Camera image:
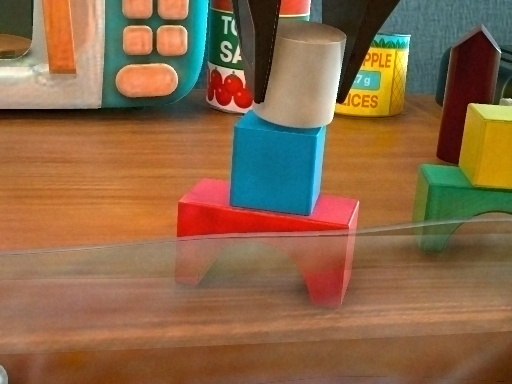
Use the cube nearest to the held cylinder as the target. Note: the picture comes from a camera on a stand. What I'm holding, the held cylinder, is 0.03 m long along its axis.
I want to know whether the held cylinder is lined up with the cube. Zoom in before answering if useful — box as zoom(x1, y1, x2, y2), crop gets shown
zoom(160, 0, 350, 190)
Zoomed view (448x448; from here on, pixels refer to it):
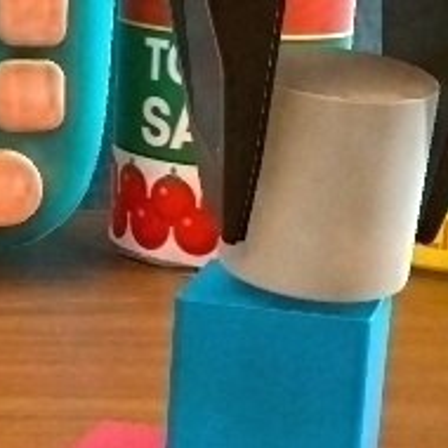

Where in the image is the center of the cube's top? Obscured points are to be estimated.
(287, 286)

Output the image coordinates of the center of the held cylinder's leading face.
(311, 267)

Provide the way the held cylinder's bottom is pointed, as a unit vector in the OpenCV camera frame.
[-0.12, 0.90, 0.43]

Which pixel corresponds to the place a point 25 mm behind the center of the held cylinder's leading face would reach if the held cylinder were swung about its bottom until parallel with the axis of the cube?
(326, 98)

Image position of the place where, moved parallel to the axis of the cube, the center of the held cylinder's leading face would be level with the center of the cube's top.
(310, 287)

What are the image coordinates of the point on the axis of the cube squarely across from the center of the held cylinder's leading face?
(288, 266)

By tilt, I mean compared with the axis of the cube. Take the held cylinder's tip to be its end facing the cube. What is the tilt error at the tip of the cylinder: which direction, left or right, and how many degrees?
Left, 3°

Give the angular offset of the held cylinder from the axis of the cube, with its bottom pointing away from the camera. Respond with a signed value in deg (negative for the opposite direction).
7
